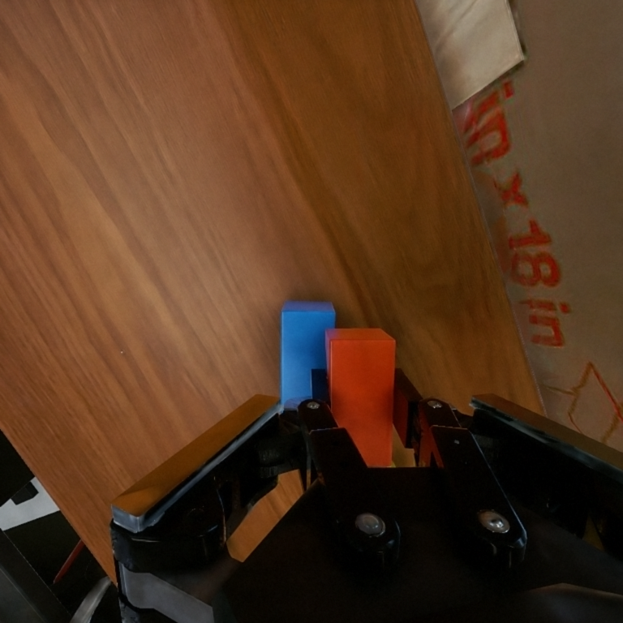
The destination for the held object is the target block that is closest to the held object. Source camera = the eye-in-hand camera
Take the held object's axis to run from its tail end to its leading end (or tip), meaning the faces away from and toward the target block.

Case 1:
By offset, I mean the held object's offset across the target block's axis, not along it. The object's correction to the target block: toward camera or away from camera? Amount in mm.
Toward camera, 11.9 mm.

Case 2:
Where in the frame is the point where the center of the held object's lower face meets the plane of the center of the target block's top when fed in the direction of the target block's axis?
(351, 379)

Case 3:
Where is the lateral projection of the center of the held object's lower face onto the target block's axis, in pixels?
(306, 368)

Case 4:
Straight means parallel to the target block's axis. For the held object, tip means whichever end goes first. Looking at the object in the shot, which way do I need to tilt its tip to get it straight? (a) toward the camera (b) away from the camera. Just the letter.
a

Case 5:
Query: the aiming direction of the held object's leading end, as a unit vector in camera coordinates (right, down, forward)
[-0.01, -0.12, 0.99]

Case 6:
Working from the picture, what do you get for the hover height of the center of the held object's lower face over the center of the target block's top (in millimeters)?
4.4 mm

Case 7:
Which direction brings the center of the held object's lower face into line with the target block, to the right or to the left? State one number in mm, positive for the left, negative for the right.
22.8

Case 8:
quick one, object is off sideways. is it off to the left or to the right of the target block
to the right

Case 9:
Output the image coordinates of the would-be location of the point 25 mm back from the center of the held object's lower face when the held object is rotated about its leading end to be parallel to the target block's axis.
(359, 406)

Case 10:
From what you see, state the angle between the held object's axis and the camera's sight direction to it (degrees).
21 deg

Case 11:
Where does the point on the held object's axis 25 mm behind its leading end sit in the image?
(359, 401)

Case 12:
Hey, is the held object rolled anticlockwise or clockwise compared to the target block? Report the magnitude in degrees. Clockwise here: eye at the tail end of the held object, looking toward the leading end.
Anticlockwise, 2 deg

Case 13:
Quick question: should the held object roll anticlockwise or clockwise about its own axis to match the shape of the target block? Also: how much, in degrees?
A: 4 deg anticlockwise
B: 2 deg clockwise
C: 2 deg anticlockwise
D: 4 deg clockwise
B

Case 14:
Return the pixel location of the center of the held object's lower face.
(352, 383)

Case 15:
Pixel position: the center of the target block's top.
(306, 365)

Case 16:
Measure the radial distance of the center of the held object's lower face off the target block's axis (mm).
25.7 mm
